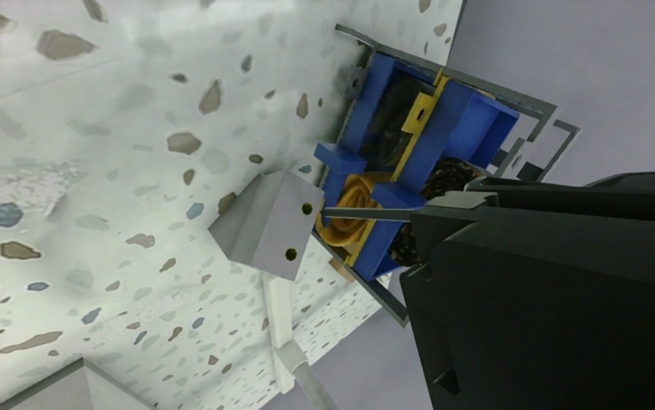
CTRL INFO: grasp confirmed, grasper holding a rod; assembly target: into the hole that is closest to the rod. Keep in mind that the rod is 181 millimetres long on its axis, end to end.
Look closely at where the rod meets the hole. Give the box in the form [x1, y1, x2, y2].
[280, 160, 380, 260]
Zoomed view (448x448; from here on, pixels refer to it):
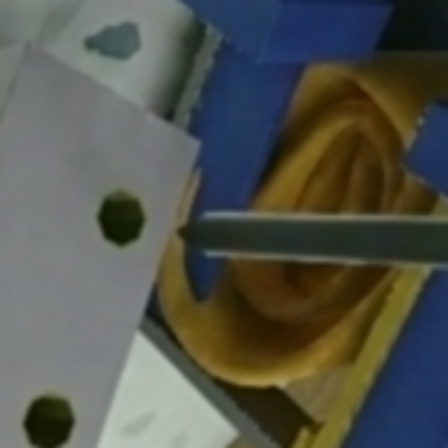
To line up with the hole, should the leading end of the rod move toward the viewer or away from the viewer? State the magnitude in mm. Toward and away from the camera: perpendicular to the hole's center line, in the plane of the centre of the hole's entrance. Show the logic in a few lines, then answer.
Leading end at [180, 232], hole at [121, 218]
Gap along the axis ≈ 12.6 mm
Pushed straight in, it lands at [136, 235]
Its miss has a component of 14.2 px away from the viewer
Scale that way ≈ 5.01 px/mm
Offset = 14.2 / 5.01 = 2.8 mm
So: Toward, 2.8 mm
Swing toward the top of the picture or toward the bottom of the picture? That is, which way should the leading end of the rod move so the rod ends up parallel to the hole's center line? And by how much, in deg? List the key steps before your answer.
Leading end at [180, 232]
50 mm back along its center line: [407, 241]
If it were straight, that would be at [400, 220]
The difference has a component of 21.4 px toward the bottom of the picture
At about 7.6 px/mm, that's 21.4 / 7.6 = 2.8 mm
Its rear end leans asin(2.8 / 50) = 3° that way, so its leading end points toward the top of the picture
So: Down, 3 degrees
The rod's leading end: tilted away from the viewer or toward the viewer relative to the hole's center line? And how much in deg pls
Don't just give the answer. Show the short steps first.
If it were straight, the rod would be seen about 35° from end-on
It's seen about 37° from end-on
Its rear end leans 37 - 35 = 2° away from the viewer, so its leading end points toward the viewer
So: Toward, 2 degrees
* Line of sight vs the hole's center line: 33 degrees
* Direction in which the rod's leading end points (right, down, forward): [-0.62, 0.00, 0.79]
